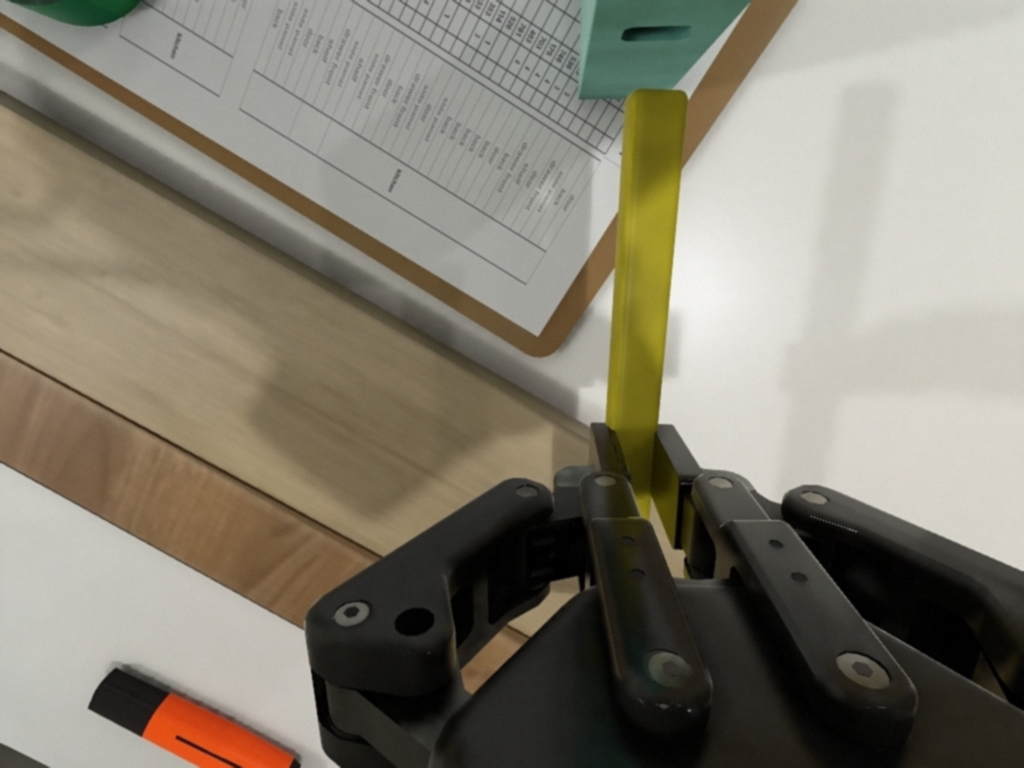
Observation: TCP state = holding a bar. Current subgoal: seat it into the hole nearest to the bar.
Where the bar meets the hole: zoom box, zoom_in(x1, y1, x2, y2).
zoom_in(460, 0, 790, 330)
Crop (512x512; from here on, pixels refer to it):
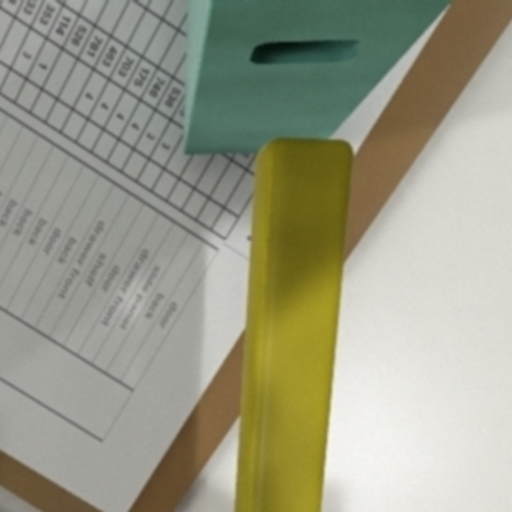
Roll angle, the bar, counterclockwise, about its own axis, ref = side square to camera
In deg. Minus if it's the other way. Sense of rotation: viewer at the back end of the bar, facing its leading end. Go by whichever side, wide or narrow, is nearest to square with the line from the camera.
-22
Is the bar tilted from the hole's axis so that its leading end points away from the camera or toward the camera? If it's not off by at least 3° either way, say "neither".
neither
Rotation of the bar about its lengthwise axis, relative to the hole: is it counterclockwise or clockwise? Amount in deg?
Clockwise, 13°
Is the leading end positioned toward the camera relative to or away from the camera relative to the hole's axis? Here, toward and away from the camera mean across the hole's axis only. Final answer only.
Away
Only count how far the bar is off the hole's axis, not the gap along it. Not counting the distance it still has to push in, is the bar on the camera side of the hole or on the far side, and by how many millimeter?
On the far side, 1.9 mm.
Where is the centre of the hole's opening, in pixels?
[305, 52]
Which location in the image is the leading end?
[305, 141]
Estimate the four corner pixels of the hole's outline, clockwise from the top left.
[255, 42], [367, 39], [351, 61], [247, 64]
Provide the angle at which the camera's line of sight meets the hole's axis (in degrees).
75°
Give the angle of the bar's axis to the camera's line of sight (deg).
78°
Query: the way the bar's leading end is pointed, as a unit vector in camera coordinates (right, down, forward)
[0.00, -0.96, -0.29]
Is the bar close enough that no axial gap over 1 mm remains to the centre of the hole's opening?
No
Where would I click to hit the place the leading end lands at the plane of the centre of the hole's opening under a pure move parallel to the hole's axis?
[311, 55]
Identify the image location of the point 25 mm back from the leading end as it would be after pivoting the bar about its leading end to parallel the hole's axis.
[294, 302]
